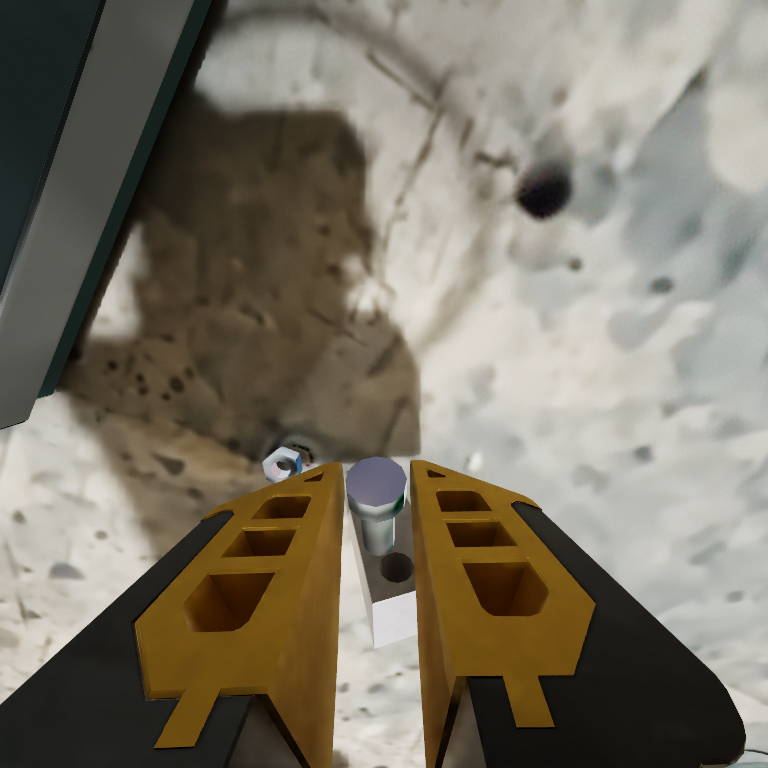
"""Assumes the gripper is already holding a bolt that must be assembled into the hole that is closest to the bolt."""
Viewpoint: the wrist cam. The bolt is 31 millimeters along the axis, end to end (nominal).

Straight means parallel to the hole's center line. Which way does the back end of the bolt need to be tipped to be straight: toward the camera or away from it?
The back end needs to be tipped away from the camera.

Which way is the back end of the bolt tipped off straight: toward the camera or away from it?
The back end is tipped toward the camera.

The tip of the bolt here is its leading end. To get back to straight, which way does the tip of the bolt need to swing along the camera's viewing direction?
Toward the camera

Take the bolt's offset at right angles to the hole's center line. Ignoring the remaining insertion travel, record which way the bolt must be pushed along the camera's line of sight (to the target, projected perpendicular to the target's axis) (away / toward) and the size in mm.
Away, 1.9 mm

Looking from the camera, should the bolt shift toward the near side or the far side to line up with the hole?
Far side

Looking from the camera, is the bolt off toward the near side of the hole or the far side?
Near side

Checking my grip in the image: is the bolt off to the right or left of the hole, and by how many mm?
Left, 6.1 mm

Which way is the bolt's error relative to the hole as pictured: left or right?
Left

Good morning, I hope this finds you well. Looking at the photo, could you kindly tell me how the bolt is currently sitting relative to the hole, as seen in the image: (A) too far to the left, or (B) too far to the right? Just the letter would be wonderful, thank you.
A
